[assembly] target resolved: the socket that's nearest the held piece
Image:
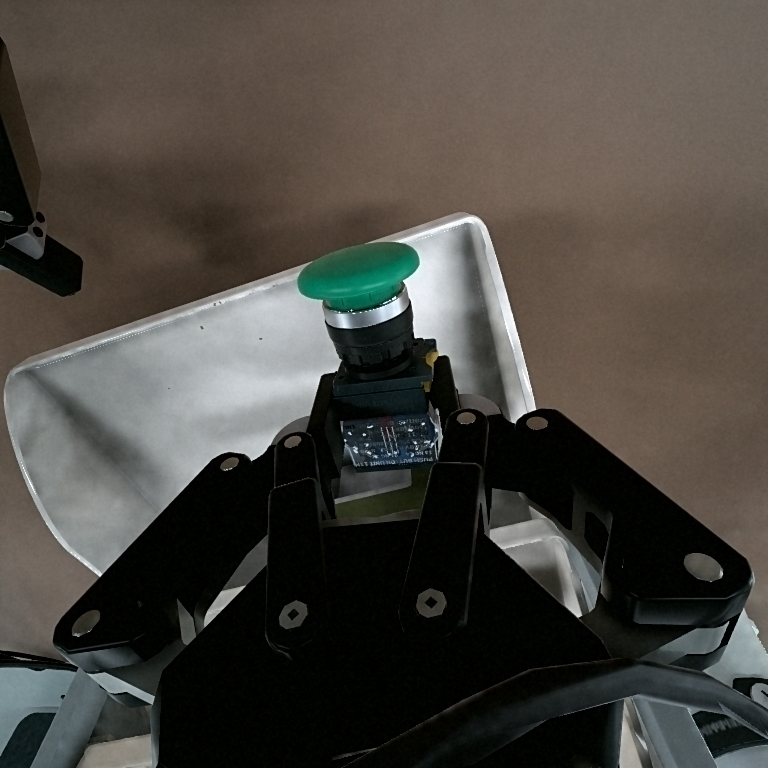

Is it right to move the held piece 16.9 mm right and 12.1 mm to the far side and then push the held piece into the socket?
No. That move goes the wrong way. Tilt the held piece's back end 8 deg left, pivoting on its leading end. Twist it 5 deg counterclockwise, as seen from its back end. Shift the held piece 16.9 mm left and 12.1 mm to the far side. Then slide it straight in.
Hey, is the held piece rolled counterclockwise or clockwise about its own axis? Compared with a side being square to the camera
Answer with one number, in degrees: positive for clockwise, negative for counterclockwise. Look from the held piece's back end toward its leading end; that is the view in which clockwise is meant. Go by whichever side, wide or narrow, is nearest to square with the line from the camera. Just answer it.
13
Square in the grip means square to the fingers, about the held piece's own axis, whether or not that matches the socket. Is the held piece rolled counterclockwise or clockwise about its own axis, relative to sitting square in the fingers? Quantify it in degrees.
Clockwise, 5 deg
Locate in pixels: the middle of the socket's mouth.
(365, 465)
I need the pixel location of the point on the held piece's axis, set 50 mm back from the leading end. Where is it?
(373, 336)
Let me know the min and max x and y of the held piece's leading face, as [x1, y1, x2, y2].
[356, 419, 439, 473]
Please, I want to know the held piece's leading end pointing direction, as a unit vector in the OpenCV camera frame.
[0.20, 0.83, 0.51]
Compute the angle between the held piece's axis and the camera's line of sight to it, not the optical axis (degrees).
51 deg
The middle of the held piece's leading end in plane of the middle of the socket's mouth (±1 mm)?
No
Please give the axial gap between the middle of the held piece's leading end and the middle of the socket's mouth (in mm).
11.8 mm
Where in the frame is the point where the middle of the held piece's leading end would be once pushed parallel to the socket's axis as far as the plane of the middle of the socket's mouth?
(408, 464)
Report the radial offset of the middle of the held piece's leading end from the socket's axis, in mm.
20.8 mm
